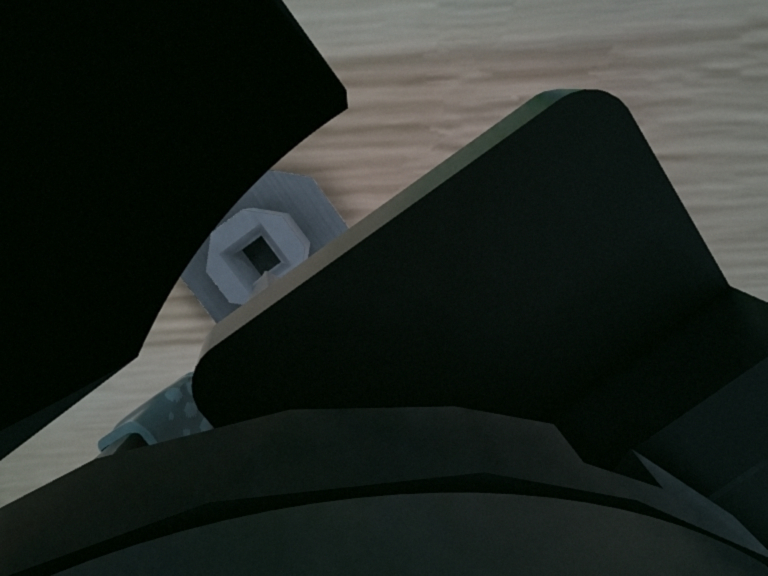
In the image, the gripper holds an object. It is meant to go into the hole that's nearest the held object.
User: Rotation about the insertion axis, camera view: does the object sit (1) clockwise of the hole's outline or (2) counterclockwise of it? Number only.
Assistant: 2

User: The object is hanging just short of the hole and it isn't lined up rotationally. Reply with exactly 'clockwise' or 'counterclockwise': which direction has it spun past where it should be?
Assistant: counterclockwise

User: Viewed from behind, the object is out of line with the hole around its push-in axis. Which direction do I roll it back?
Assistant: Clockwise

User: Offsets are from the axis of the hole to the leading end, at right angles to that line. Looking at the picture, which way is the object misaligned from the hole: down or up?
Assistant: Down

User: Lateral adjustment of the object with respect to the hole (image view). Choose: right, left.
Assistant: Left

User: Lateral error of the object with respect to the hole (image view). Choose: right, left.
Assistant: Right

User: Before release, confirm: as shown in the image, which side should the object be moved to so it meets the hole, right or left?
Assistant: Left
